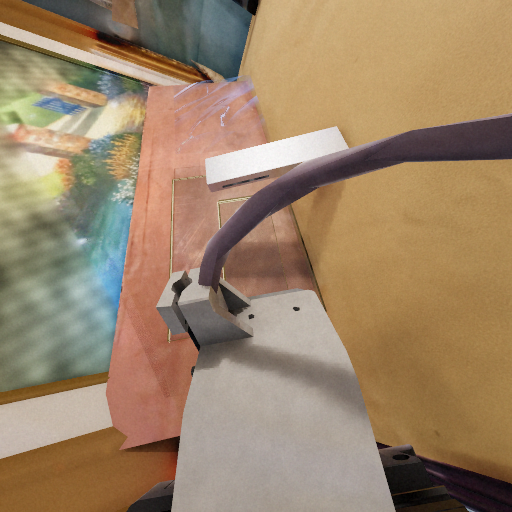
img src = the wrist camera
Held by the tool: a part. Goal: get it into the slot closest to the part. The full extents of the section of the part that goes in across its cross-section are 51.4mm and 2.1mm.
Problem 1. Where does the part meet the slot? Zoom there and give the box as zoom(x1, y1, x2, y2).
zoom(130, 130, 330, 330)
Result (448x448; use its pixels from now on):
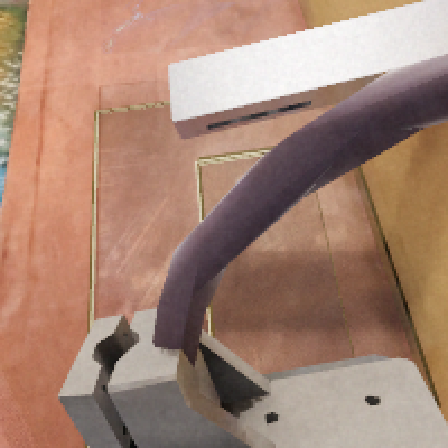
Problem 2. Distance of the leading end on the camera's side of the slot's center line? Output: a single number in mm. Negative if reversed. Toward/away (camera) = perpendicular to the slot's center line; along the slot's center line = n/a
2
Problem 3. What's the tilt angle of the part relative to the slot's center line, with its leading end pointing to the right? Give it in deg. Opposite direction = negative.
1
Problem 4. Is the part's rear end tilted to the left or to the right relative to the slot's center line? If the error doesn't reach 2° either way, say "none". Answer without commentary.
none
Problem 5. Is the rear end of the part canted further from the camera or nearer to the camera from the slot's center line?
Further
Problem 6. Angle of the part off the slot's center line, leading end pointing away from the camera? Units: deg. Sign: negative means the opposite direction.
-2
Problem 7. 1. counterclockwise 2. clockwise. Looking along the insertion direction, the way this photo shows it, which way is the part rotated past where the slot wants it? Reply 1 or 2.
2
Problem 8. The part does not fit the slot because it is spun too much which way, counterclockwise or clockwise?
clockwise
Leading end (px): [250, 149]
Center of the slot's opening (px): [258, 115]
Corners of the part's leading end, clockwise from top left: [196, 157], [304, 139], [304, 142], [198, 160]
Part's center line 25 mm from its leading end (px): [257, 195]
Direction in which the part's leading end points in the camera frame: [-0.15, -0.92, 0.37]
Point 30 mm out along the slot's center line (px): [267, 163]
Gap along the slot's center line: 22 mm
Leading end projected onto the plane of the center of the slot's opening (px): [244, 114]
